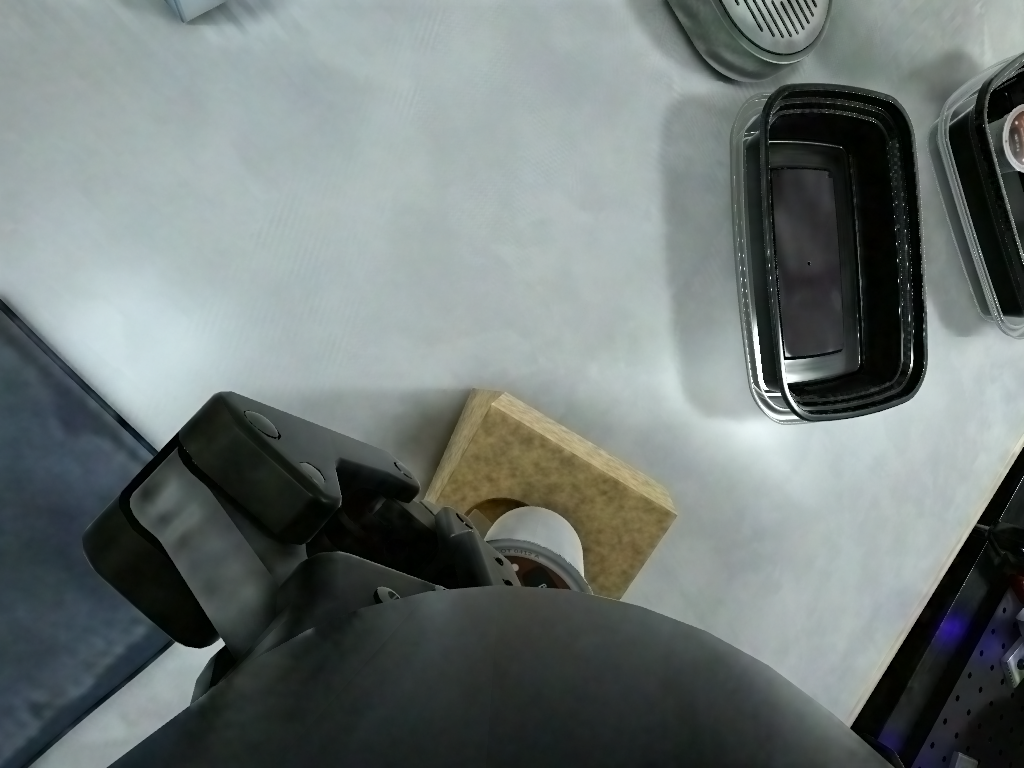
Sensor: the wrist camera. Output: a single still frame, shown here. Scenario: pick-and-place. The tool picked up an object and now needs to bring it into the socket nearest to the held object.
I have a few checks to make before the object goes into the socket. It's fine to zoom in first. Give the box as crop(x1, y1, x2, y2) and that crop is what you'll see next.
crop(430, 360, 700, 630)
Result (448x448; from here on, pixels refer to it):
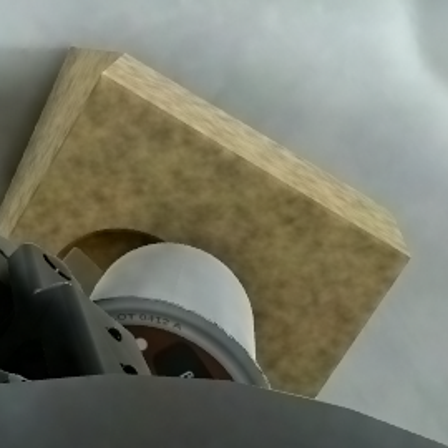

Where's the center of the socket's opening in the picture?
(122, 312)

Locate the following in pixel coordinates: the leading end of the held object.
(172, 318)

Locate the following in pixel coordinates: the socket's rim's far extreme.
(98, 389)

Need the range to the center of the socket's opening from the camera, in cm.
23.1 cm

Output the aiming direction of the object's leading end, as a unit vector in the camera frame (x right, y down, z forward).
[0.17, -0.14, 0.97]

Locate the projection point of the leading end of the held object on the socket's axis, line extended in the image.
(108, 348)

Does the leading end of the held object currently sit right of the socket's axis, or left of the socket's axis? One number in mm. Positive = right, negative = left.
+11.7

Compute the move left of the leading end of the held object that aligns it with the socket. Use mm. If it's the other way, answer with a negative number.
+11.7

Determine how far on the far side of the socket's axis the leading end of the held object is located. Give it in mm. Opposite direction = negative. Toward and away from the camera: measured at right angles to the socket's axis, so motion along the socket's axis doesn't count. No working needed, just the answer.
-12.5

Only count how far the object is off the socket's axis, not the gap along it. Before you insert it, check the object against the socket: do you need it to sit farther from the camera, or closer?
Farther

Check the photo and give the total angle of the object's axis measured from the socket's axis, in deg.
1°
